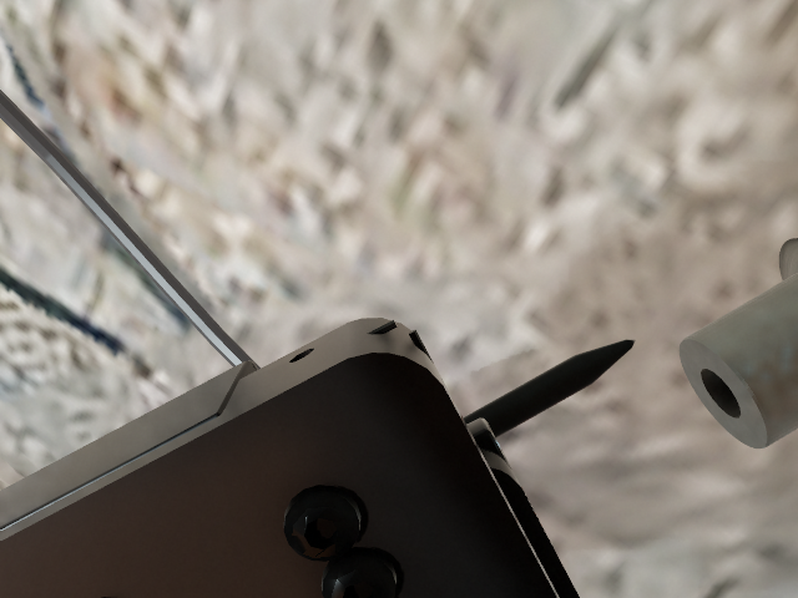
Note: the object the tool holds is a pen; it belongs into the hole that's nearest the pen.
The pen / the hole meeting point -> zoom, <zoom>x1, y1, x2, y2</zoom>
<zoom>458, 190, 798, 530</zoom>
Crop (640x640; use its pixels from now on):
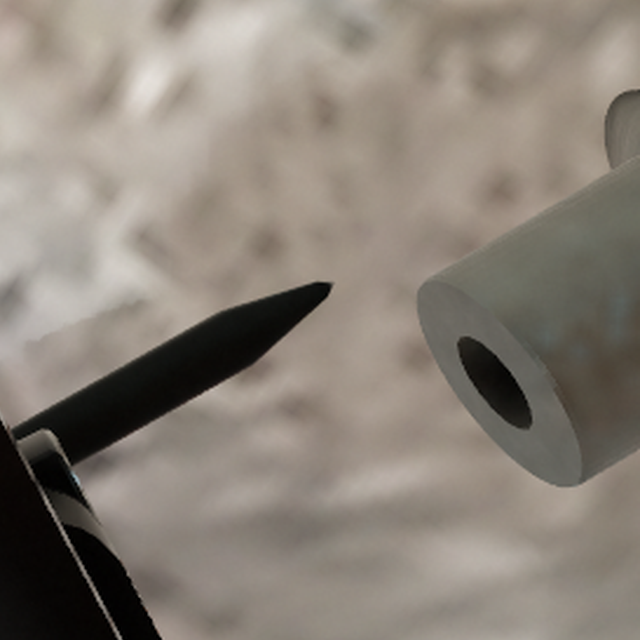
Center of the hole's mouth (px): (493, 382)
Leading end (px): (335, 281)
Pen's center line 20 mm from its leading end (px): (192, 362)
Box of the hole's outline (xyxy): [458, 336, 532, 429]
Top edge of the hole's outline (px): (461, 336)
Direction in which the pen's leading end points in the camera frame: [0.87, -0.48, 0.03]
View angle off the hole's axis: 70°
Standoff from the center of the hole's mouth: 7.9 mm
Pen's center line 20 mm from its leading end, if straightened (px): (193, 364)
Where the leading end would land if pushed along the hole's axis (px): (391, 248)

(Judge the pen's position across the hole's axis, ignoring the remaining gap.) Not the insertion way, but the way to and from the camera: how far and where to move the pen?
2.2 mm closer to the camera

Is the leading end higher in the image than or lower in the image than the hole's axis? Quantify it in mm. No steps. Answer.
18.9 mm higher

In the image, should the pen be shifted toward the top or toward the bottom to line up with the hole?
Toward the bottom

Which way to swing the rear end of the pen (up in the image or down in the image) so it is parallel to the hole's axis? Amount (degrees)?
1° down

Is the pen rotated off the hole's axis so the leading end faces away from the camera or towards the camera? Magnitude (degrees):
0°

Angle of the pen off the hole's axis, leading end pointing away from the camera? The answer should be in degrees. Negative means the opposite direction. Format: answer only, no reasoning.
0
